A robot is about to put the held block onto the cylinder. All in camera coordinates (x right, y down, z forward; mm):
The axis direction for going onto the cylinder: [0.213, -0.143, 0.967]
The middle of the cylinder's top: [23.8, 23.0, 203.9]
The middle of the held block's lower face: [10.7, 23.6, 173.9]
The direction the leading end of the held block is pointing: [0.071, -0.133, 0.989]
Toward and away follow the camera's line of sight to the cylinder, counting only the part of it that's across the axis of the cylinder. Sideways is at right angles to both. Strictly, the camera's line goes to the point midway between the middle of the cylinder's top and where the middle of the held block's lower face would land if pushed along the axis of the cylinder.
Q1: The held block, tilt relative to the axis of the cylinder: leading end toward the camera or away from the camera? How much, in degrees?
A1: away, 4°
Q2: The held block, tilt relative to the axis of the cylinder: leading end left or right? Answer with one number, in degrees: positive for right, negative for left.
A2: -7
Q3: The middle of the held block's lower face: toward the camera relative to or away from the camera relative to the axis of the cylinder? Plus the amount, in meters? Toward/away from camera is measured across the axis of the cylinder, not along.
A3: toward, 0.001 m
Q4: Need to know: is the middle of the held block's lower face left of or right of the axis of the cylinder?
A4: left
